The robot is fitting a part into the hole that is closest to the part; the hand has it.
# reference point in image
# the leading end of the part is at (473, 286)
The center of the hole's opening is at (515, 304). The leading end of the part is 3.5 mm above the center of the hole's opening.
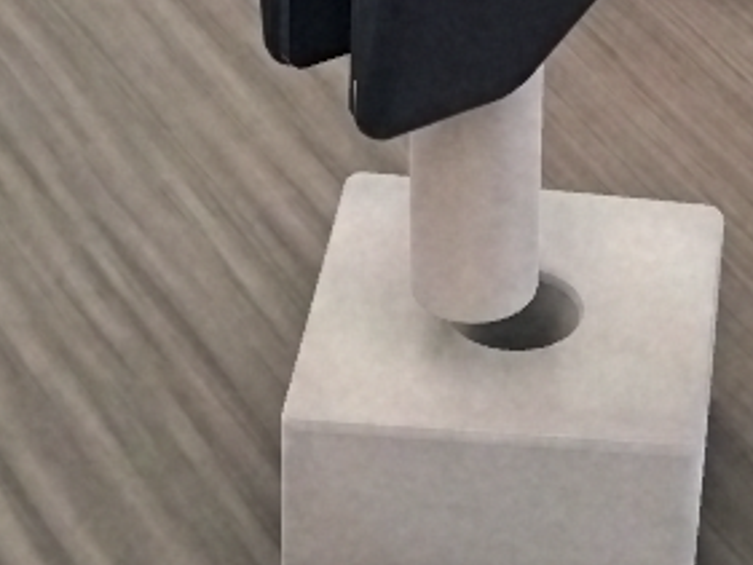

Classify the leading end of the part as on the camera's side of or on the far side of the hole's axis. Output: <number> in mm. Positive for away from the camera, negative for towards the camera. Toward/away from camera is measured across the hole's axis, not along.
-3
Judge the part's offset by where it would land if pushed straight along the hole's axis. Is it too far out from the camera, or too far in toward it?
Too far in toward the camera, 3 mm.
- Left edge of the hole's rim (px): (448, 303)
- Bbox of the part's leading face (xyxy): [409, 247, 537, 326]
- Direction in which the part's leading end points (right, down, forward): [-0.06, 0.86, 0.50]
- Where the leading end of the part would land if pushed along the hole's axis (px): (472, 326)
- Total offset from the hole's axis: 4 mm
